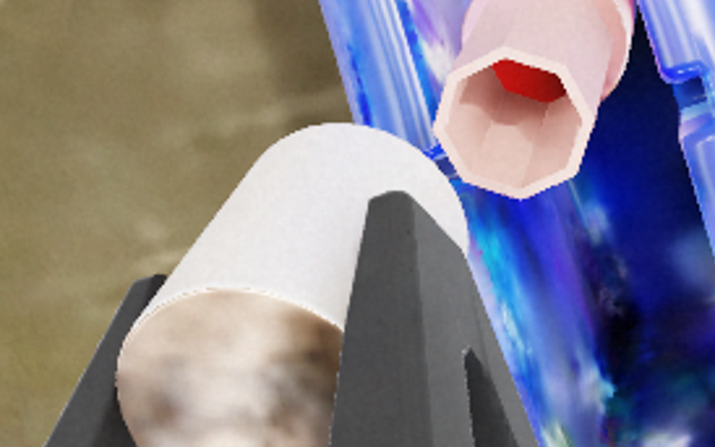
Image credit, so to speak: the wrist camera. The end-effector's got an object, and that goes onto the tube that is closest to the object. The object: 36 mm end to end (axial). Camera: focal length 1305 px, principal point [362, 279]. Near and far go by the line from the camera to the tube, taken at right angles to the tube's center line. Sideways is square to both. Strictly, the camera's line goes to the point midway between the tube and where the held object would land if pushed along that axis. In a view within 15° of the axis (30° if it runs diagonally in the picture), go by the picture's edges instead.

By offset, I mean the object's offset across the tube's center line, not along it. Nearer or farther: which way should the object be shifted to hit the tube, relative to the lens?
Nearer

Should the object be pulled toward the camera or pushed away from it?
pulled

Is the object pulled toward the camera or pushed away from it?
pushed

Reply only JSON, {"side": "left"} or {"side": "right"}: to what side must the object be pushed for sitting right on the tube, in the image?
{"side": "right"}

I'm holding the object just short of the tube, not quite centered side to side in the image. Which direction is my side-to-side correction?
Rightward.

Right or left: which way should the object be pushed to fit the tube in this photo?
It should be pushed to the right.
